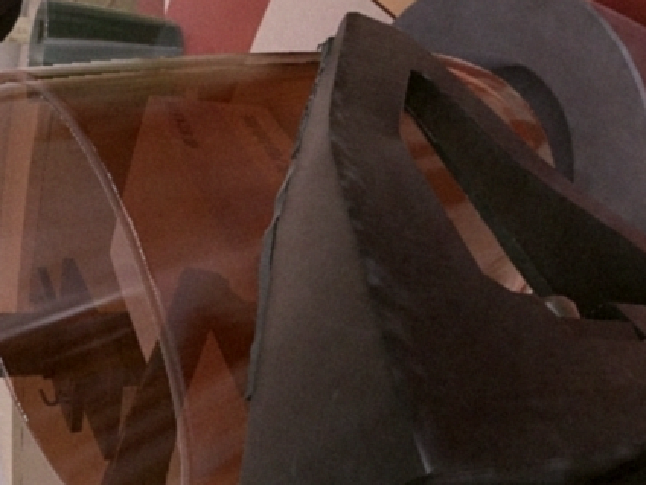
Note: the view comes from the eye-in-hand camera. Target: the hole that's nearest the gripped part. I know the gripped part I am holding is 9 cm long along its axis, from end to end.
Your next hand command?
Tilt the gripped part's back end 13° up in the image and 12° away from the camera, pivoting on its leading end. Shift the gripped part 2.3 mm up in the image and 3.5 mm away from the camera. Then guide it straight in.
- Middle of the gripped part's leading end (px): (428, 194)
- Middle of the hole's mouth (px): (458, 186)
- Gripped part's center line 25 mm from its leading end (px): (355, 218)
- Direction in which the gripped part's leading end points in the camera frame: [0.68, -0.24, 0.70]
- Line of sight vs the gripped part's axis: 37°
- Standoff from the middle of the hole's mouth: 12.9 mm
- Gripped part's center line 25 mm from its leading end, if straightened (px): (337, 188)
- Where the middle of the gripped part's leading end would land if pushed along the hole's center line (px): (468, 196)
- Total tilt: 18°
